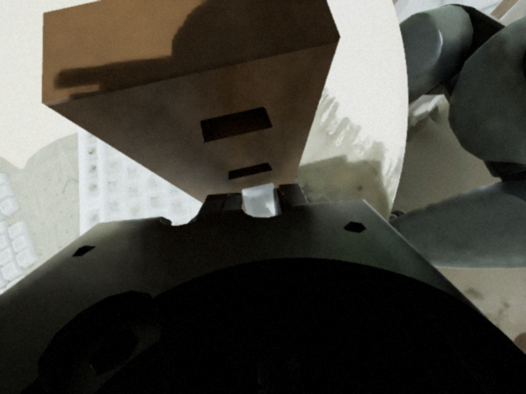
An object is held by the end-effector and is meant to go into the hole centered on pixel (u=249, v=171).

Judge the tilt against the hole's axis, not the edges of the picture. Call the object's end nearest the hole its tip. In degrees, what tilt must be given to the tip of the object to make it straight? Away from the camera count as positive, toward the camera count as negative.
+26°
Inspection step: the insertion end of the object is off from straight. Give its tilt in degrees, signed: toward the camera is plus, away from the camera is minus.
26°
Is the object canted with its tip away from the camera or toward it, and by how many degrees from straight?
Tip toward the camera, 26°
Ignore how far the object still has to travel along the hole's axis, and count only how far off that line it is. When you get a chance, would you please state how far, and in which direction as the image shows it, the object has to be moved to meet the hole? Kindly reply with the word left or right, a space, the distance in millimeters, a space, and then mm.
left 2 mm
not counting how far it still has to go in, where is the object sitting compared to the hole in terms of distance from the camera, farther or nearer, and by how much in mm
farther, 13 mm
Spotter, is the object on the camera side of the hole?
No
